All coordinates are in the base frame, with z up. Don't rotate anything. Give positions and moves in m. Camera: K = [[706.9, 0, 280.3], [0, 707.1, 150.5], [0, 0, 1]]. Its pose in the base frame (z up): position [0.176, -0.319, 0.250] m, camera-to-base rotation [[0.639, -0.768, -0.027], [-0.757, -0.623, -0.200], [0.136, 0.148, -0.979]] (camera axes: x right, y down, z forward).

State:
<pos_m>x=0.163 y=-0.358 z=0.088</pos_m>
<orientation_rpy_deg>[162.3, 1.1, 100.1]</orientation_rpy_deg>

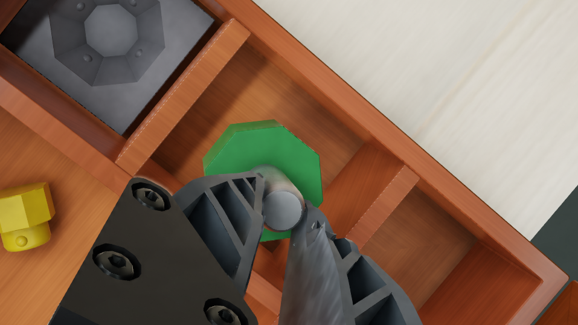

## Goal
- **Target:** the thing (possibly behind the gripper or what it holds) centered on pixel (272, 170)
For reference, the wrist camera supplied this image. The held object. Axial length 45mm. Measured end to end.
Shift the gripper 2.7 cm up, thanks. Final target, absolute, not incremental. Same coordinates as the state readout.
x=0.163 y=-0.358 z=0.115
